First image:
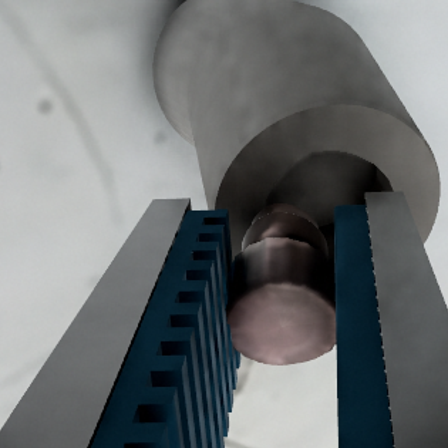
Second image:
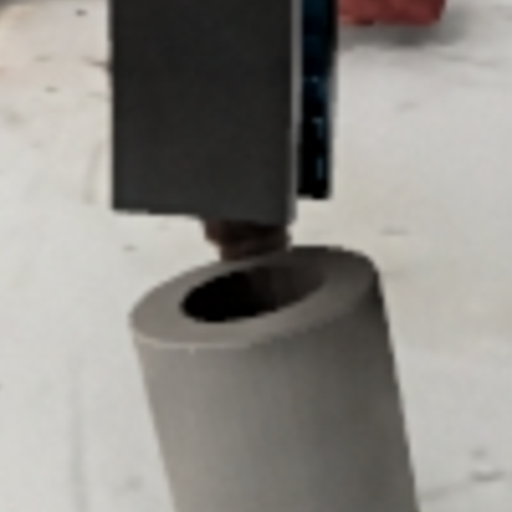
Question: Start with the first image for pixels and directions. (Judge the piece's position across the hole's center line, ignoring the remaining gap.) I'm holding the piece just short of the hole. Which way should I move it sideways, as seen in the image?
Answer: Right.

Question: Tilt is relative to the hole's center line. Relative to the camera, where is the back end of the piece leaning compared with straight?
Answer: Away from the camera

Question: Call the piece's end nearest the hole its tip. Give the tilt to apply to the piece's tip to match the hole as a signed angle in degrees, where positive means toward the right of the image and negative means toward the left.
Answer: -13.0°

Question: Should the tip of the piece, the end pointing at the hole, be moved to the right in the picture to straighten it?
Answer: No

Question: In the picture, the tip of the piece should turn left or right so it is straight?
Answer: left
